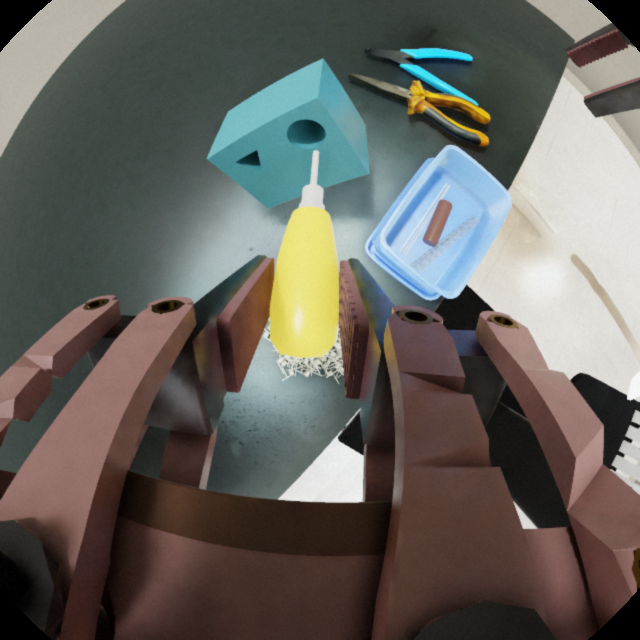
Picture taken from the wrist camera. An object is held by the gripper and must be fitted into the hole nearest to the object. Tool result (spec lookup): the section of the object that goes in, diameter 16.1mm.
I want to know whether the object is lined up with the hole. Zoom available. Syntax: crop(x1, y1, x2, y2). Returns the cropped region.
crop(230, 120, 410, 300)
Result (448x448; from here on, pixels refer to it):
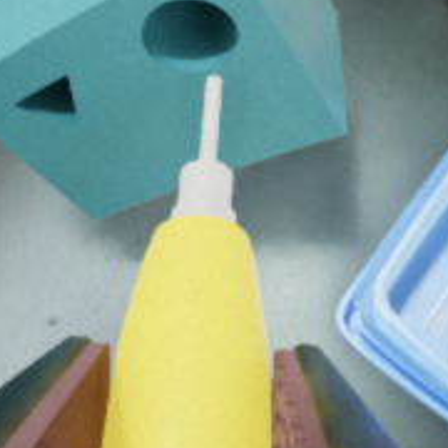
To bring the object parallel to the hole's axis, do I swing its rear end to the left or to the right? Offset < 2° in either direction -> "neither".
neither
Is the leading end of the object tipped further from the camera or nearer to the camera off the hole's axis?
nearer
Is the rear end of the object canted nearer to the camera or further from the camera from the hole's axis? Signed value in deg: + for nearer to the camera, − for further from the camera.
-5
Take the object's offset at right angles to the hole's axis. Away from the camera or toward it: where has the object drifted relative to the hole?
Toward it
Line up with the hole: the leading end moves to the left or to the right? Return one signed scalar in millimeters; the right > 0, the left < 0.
-6.0
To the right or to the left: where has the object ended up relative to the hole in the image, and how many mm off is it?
To the right, 6.0 mm
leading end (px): (214, 80)
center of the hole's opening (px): (189, 36)
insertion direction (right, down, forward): [0.05, -0.96, 0.28]
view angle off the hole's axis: 37°
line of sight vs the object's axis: 46°
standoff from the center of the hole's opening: 17.6 mm
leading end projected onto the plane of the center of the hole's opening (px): (219, 29)
